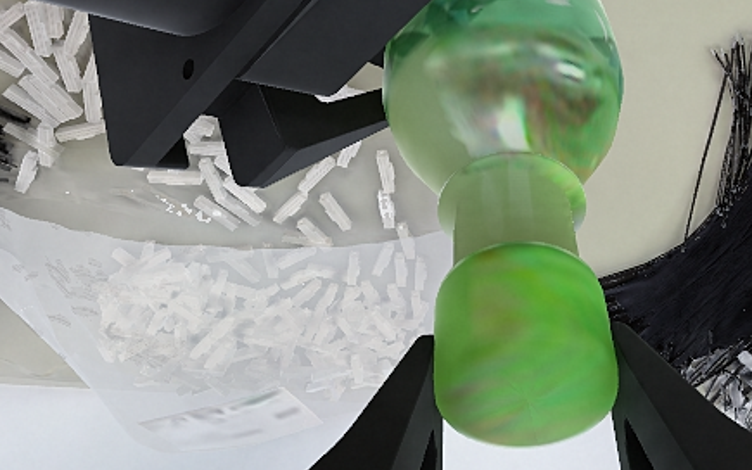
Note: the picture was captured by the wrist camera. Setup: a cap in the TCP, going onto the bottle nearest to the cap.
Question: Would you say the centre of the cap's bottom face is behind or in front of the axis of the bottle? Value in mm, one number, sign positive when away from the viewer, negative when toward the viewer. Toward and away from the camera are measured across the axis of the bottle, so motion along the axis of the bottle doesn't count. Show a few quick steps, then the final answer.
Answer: Leading end at (519, 301), bottle at (517, 278)
Gap along the axis ≈ 5.6 mm
Pushed straight on, it lands at (517, 276)
Its miss has a component of 2.5 px toward the viewer
Scale that way ≈ 3.39 px/mm
Offset = 2.5 / 3.39 = 0.7 mm
Answer: -0.7
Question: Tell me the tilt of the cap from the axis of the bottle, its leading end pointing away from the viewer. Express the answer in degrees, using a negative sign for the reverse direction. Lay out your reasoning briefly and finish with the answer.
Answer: Leading end at (519, 301)
10 mm back along its center line: (522, 348)
If it were straight, that would be at (522, 352)
The difference has a component of 3.3 px toward the viewer
At about 3.4 px/mm, that's 3.3 / 3.4 = 1.0 mm
Its rear end leans asin(1.0 / 10) = 6° that way, so its leading end points away from the viewer
Answer: 6
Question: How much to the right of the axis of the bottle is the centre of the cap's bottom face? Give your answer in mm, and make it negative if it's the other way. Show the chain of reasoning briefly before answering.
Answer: Leading end at (519, 301), bottle at (517, 278)
Gap along the axis ≈ 5.6 mm
Pushed straight on, it lands at (517, 276)
Its miss has a component of 0.3 px to the right
Scale that way ≈ 5.34 px/mm
Offset = 0.3 / 5.34 = 0.1 mm
Answer: 0.1
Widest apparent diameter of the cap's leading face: 167 px
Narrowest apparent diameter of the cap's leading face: 115 px
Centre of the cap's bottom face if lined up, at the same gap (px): (519, 304)
